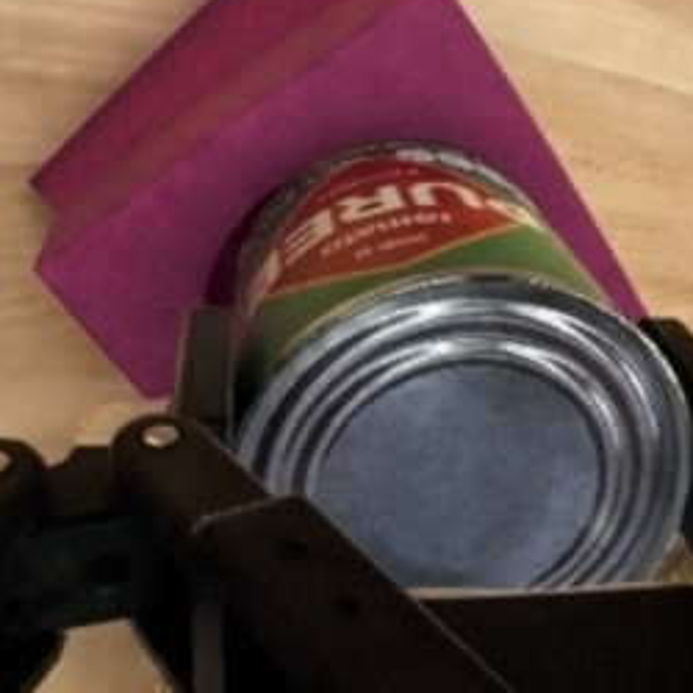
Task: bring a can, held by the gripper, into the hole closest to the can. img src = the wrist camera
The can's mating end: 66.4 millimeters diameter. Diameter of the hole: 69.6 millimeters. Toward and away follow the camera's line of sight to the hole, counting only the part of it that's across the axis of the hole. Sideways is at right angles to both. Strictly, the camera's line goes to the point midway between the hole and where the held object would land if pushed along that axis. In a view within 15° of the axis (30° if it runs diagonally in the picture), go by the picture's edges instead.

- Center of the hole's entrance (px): [373, 321]
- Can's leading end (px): [398, 299]
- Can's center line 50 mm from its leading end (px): [437, 416]
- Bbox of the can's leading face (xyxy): [232, 138, 556, 443]
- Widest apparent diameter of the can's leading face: 327 px
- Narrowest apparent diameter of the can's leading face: 301 px
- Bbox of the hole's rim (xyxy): [203, 156, 535, 467]
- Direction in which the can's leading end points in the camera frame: [-0.05, -0.42, 0.91]
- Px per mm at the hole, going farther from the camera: 4.5
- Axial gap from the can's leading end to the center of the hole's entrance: 3 mm
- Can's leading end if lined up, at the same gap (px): [375, 326]
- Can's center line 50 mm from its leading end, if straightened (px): [456, 413]
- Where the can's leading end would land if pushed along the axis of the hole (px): [395, 294]

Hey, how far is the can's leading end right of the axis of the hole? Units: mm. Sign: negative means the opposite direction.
6

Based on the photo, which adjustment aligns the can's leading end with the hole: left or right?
Left

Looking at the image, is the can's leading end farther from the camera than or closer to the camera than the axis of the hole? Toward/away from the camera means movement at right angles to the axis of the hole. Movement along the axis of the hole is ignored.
Closer

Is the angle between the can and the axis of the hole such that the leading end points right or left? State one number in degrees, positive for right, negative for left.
3

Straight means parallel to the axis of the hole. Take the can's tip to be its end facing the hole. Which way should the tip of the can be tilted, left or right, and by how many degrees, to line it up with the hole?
Left, 3 degrees
